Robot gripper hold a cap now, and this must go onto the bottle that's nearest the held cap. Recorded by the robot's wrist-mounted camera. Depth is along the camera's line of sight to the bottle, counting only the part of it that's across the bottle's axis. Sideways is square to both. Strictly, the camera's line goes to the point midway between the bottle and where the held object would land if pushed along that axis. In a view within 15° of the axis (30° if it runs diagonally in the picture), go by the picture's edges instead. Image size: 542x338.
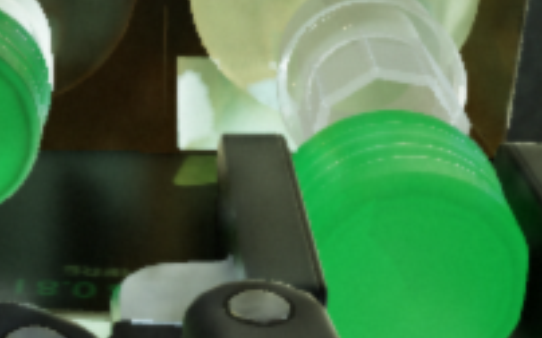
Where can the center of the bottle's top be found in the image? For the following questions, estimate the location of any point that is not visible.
(388, 141)
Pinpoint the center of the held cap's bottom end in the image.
(381, 206)
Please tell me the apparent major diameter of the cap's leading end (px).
228 px
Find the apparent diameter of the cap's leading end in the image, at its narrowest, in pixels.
198 px
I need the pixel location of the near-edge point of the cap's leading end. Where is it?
(349, 110)
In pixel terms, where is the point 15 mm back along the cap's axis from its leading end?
(404, 274)
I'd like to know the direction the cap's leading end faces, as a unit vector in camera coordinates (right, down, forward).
[0.05, -0.37, 0.93]
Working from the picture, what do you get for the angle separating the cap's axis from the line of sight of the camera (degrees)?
29°
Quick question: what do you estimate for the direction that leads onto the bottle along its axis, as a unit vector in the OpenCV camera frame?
[0.07, -0.35, 0.94]
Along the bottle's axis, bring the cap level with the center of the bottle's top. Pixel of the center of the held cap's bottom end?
(358, 131)
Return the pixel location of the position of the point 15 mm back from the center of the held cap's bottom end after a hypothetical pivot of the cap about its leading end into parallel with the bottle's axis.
(401, 270)
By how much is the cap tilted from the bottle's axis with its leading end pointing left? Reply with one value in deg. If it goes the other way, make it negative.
1
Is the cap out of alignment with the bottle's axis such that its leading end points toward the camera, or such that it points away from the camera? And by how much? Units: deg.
Toward, 2°
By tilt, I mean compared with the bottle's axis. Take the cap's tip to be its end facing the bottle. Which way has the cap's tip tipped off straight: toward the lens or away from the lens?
Toward the lens, by 2°.
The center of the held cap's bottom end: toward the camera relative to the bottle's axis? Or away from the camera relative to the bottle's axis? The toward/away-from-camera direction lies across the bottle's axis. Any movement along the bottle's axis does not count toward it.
Toward
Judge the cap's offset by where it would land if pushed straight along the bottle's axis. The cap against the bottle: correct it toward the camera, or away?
away
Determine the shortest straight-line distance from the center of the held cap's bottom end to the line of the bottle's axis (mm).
4 mm
